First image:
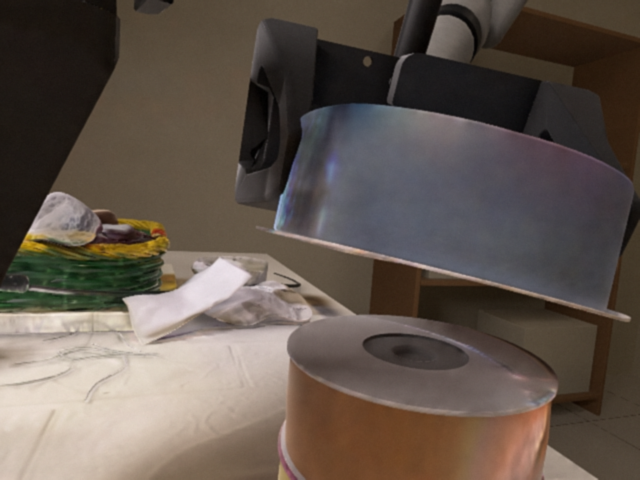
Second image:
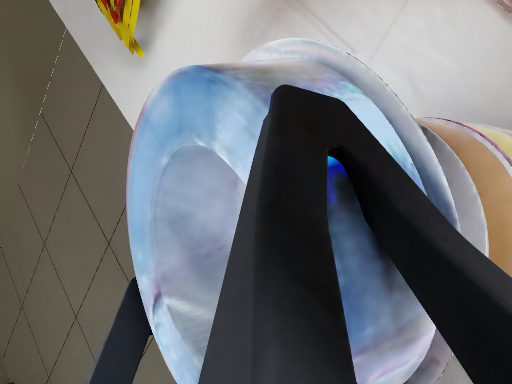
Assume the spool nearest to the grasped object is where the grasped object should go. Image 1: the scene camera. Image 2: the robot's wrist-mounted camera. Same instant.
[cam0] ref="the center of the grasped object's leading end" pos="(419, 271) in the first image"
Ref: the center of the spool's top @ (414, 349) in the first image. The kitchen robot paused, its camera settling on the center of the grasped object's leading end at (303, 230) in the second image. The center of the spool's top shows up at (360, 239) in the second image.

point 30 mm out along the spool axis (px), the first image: (424, 239)
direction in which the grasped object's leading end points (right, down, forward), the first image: [-0.22, 0.97, 0.00]
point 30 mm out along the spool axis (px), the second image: (281, 249)
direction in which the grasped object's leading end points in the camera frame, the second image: [0.78, -0.17, 0.60]
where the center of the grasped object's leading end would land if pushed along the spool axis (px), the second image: (358, 225)
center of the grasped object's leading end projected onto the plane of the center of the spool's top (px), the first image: (412, 353)
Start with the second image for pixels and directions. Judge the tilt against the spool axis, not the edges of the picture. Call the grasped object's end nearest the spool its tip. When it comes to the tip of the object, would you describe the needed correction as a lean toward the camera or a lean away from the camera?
Away
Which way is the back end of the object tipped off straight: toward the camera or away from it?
The back end is tipped away from the camera.
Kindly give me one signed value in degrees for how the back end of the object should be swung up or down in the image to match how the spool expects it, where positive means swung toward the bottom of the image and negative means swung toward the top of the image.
-8°
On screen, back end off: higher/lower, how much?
Lower, 8°
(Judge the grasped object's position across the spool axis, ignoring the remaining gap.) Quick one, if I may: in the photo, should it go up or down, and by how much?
Down, 4 mm
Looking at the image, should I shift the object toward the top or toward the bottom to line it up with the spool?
Shift it toward the bottom of the image.
